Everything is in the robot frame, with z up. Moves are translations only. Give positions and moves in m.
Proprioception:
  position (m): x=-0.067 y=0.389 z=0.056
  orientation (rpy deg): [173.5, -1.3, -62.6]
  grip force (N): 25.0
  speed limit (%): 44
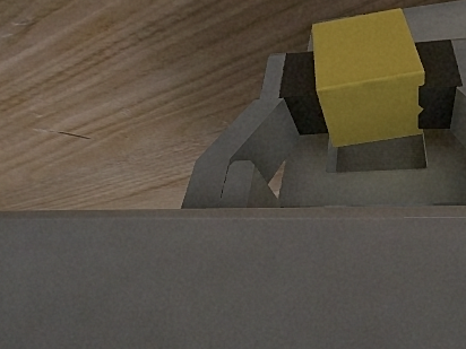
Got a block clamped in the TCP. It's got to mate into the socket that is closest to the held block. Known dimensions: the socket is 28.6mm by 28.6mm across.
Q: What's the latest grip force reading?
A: 25.0 N
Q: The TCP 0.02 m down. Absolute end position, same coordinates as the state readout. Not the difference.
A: x=-0.067 y=0.389 z=0.036
